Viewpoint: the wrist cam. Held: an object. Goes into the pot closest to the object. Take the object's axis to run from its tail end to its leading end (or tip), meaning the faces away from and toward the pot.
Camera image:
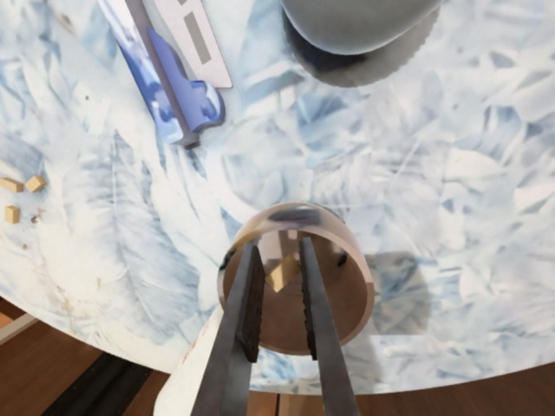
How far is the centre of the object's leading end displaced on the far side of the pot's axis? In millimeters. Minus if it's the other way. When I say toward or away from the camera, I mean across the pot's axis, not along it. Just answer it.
-20.7

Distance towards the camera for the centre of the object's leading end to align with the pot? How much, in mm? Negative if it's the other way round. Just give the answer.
-20.7

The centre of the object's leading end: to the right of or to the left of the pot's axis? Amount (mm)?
6.6 mm left

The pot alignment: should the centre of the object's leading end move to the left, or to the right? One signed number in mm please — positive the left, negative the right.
-6.6

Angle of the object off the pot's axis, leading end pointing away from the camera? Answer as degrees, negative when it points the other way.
11

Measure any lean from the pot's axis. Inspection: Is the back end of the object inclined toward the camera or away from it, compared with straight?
The back end is inclined 11° toward the camera.

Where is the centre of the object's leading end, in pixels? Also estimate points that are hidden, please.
(283, 270)

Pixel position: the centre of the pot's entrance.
(291, 296)

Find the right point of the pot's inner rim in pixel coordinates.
(365, 308)

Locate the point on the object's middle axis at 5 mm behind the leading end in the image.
(283, 274)

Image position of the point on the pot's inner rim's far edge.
(285, 350)

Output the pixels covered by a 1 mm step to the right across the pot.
1.6

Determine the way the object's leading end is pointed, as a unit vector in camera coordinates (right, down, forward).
[0.10, -0.08, 0.99]

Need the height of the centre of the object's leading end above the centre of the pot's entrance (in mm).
4.2

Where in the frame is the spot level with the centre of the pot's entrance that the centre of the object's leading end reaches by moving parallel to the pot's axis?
(284, 266)

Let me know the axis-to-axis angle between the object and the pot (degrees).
11
